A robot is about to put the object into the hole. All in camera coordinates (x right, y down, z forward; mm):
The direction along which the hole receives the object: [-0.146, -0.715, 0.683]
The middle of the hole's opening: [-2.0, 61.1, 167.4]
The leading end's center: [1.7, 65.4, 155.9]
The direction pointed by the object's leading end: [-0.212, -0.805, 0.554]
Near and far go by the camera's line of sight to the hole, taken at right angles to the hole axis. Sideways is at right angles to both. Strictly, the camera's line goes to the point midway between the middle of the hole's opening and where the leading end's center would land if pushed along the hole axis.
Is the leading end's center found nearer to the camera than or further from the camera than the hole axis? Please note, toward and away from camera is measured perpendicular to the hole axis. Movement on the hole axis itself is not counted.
Nearer
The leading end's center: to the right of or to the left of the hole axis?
Right
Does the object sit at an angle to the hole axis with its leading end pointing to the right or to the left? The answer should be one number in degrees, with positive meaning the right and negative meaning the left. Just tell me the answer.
-3.4
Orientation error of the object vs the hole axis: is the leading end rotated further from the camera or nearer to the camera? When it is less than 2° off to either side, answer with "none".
Nearer
